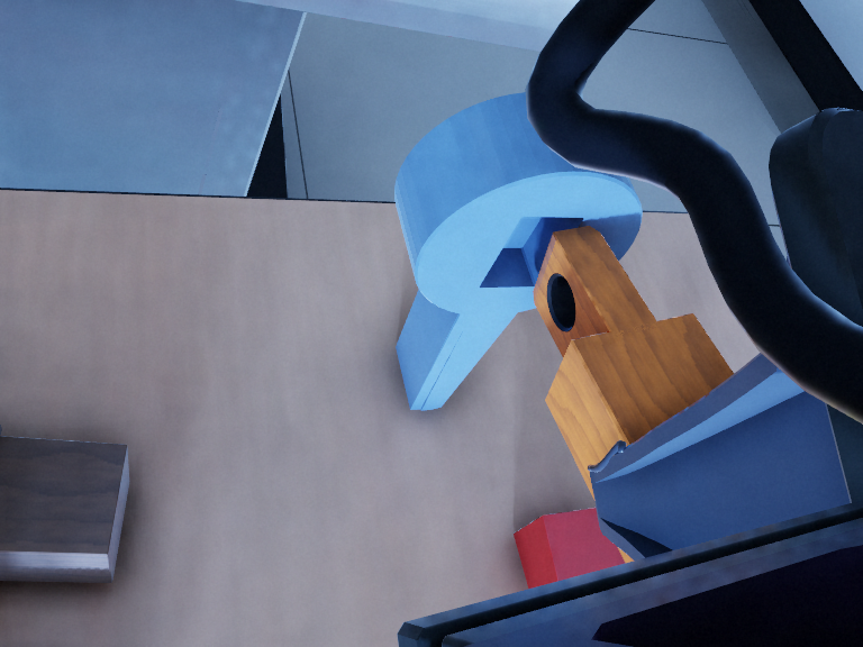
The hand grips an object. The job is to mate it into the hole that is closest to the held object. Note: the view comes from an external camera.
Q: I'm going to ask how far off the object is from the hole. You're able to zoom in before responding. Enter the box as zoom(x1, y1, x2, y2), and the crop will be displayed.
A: zoom(330, 110, 700, 480)
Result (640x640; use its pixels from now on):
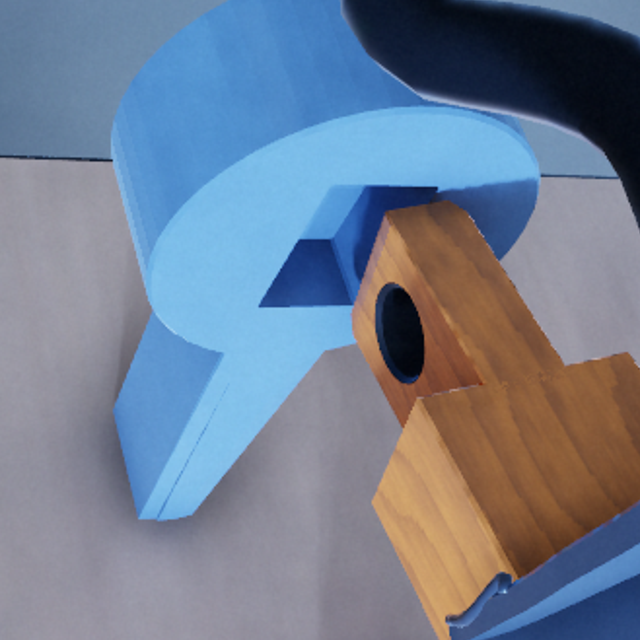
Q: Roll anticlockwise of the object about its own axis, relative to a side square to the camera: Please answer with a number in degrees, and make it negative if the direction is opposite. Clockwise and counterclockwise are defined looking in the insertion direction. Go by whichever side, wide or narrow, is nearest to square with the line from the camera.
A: -33
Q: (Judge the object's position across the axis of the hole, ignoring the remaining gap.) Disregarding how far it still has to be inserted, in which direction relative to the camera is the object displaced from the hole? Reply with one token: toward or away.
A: away
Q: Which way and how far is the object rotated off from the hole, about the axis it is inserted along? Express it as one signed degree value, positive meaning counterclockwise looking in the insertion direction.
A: +9°
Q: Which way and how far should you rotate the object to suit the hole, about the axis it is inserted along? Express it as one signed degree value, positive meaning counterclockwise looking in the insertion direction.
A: -9°
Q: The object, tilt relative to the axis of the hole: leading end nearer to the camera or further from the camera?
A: further
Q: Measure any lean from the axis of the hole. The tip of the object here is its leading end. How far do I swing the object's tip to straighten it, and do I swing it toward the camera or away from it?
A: 4°, toward the camera
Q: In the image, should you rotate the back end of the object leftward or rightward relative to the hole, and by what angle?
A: Leftward, 8°
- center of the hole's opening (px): [344, 249]
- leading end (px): [397, 258]
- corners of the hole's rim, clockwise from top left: [331, 184], [440, 186], [355, 305], [256, 307]
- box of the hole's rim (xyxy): [256, 184, 440, 307]
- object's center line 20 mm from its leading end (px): [471, 385]
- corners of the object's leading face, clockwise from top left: [382, 207], [453, 195], [411, 303], [346, 315]
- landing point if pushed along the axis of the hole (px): [392, 245]
